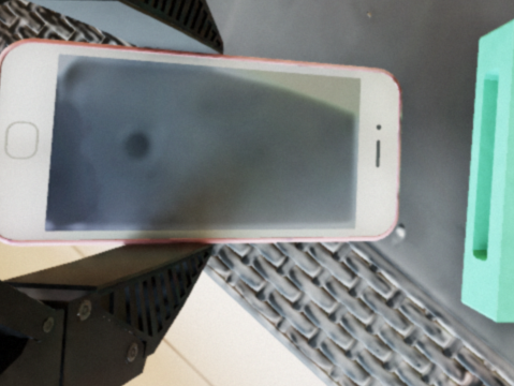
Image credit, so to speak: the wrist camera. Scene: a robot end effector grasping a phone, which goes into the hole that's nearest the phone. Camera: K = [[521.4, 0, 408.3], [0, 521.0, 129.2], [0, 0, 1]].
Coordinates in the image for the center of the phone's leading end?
[398, 154]
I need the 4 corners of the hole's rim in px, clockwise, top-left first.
[484, 72], [499, 66], [486, 262], [472, 256]
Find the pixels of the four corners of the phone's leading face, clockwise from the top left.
[397, 86], [404, 83], [400, 227], [392, 224]
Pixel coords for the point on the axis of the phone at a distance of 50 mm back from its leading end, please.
[273, 150]
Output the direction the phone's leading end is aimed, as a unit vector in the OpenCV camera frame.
[0.95, 0.05, 0.30]
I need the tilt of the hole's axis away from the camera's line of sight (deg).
63.5°
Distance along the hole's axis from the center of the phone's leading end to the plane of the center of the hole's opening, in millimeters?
23.7 mm
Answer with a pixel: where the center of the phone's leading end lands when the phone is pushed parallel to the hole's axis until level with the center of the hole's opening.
[451, 160]
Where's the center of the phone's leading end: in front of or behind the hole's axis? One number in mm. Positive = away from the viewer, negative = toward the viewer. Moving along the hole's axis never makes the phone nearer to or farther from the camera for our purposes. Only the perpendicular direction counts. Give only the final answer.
32.4
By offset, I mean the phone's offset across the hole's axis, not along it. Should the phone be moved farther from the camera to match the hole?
No
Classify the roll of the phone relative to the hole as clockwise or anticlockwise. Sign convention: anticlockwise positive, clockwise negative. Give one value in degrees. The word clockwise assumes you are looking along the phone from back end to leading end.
-1.1
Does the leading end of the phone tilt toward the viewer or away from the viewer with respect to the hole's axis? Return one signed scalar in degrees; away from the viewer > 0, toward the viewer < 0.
-0.4
